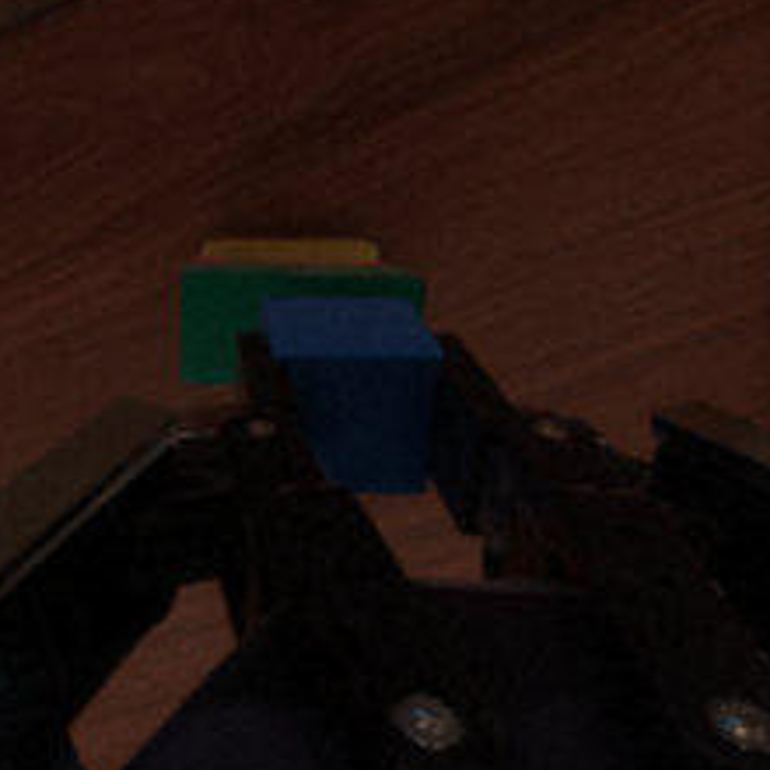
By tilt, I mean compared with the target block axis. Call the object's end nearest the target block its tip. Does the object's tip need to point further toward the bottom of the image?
Yes
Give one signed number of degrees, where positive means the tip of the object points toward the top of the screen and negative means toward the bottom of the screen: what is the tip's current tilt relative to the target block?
14
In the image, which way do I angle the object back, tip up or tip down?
Tip down
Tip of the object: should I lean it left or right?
Right.
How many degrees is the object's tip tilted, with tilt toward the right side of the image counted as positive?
-4°
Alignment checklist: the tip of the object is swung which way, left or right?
left
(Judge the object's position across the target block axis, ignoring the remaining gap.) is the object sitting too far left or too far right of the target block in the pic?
too far right
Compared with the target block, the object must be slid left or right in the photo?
Left
